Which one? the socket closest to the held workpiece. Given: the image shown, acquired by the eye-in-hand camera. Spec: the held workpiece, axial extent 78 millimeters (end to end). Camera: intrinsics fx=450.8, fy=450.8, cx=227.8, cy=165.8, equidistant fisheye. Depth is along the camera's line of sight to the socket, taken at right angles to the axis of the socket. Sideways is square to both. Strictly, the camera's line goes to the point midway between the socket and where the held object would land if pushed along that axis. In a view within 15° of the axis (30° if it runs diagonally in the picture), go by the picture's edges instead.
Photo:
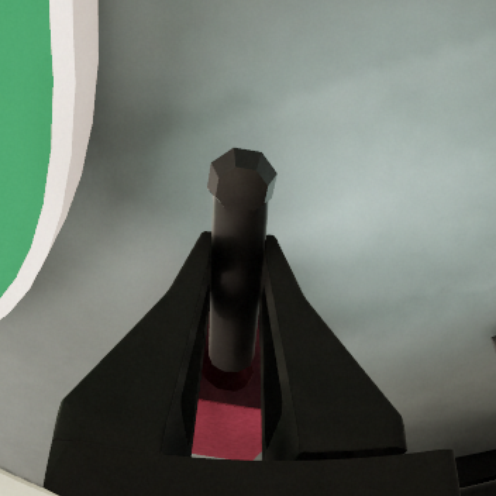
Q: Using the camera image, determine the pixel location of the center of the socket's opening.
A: [227, 367]

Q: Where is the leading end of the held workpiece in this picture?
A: [231, 356]

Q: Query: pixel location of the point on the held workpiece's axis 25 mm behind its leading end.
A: [235, 303]

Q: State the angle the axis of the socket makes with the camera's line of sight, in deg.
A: 37

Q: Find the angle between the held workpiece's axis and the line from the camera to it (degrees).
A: 44

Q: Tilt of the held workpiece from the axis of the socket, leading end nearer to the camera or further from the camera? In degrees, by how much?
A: 3° nearer

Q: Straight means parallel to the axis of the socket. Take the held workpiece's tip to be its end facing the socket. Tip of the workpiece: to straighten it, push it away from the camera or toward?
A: Away

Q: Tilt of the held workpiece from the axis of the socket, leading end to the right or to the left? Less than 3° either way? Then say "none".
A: Right

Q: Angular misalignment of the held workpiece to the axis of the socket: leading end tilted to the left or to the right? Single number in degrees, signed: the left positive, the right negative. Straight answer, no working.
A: -16
